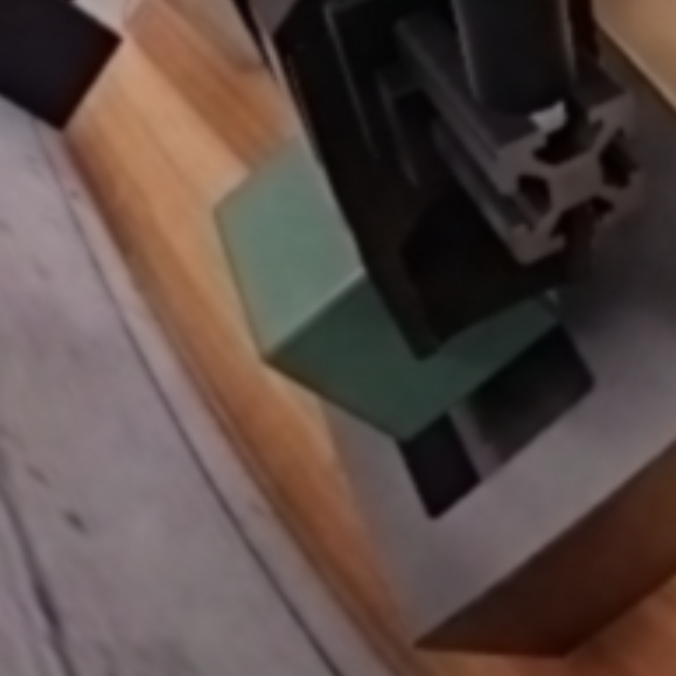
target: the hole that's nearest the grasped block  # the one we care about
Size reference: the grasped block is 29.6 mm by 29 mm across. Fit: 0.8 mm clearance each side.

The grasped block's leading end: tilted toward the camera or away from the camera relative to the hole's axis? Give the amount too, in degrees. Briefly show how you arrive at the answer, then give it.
If it were straight, the grasped block would be seen about 46° from end-on
It's seen about 43° from end-on
Its back end leans 46 - 43 = 3° toward the camera, so its leading end points away from the camera
Answer: Away, 3 degrees
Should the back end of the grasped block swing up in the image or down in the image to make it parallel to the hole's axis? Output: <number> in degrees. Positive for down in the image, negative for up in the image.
+8
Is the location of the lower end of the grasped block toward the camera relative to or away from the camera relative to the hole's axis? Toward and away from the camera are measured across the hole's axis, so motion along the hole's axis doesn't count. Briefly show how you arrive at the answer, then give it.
Leading end at (444, 311), hole at (466, 370)
Gap along the axis ≈ 2.2 mm
Pushed straight in, it lands at (454, 316)
Its miss has a component of 33.7 px away from the camera
Scale that way ≈ 5.15 px/mm
Offset = 33.7 / 5.15 = 6.5 mm
Answer: Away
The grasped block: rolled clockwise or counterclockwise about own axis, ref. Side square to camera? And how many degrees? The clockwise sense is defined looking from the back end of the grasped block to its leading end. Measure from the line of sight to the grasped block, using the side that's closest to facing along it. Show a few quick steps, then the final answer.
Across its leading end, its midline runs from (368, 372) to (522, 247)
Square to the camera, that would run from (382, 391) to (506, 232)
So it's rolled about 17° clockwise
Answer: Clockwise, 17 degrees
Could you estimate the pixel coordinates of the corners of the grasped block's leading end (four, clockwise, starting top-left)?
(337, 304), (480, 186), (571, 317), (405, 449)
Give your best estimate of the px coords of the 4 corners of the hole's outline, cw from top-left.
(360, 356), (501, 224), (598, 384), (431, 523)
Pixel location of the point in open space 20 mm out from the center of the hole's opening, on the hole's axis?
(365, 325)
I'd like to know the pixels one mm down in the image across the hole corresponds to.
7.1
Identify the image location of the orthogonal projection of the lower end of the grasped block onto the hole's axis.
(456, 366)
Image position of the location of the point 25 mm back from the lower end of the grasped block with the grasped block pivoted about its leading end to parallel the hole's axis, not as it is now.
(316, 246)
